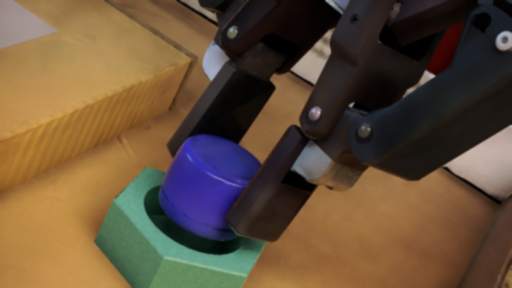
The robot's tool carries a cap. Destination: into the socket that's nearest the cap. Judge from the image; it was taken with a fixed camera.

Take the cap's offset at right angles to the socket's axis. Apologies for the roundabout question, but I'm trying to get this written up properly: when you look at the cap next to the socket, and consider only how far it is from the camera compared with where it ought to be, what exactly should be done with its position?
Move it closer to the camera
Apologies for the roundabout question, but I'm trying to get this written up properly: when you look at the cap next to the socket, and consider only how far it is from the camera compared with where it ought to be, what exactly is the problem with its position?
It's too far from the camera
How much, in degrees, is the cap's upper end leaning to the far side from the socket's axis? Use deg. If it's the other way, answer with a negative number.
1
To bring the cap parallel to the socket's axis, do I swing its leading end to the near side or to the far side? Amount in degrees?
1° to the far side
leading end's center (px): (200,212)
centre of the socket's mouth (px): (194,218)
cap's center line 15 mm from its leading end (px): (218,175)
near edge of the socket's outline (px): (180,244)
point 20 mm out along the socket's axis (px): (219,169)
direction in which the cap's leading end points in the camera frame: [-0.41, 0.81, 0.41]
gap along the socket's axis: 0.18 cm
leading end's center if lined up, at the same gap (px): (196,214)
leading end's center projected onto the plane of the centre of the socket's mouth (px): (198,216)
